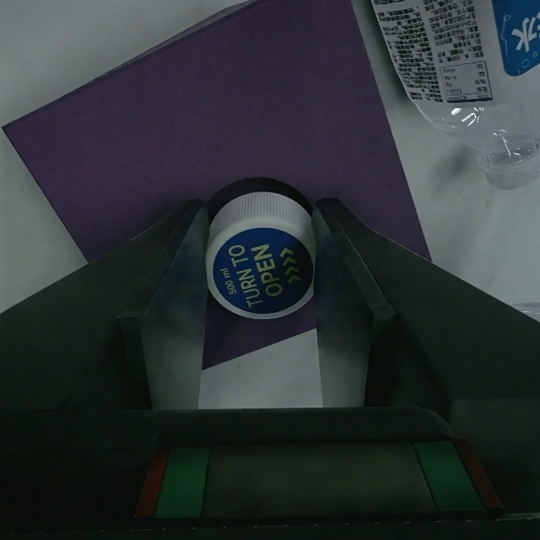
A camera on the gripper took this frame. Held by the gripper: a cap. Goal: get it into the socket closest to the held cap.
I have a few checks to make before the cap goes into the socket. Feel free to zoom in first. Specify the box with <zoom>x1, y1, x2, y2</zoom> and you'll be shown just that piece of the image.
<zoom>170, 120, 380, 330</zoom>
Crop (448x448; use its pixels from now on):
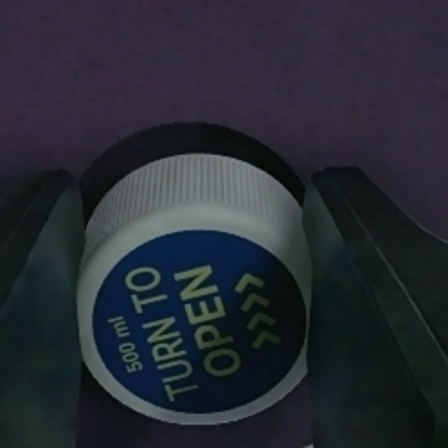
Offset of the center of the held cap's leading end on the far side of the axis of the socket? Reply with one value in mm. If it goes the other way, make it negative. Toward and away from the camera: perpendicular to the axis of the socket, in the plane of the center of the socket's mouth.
+0.2
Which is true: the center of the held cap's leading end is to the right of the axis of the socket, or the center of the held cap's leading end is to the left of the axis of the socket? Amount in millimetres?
1.2 mm right
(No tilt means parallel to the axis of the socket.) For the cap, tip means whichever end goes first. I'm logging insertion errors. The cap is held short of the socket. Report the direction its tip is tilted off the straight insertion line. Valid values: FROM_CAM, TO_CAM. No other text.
TO_CAM
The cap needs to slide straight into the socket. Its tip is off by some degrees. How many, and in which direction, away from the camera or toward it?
6 degrees, toward the camera.
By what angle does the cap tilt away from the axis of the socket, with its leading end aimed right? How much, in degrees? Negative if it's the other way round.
-1
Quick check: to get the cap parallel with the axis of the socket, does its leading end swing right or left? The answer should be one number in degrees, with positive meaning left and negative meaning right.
-1
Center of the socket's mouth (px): (189, 250)
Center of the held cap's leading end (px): (198, 263)
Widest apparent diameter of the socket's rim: 259 px
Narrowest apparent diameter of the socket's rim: 243 px
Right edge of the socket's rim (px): (319, 253)
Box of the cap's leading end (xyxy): [82, 153, 315, 361]
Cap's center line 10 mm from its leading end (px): (199, 301)
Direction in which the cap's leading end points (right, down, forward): [-0.02, -0.51, 0.86]
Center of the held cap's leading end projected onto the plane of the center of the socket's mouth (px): (198, 252)
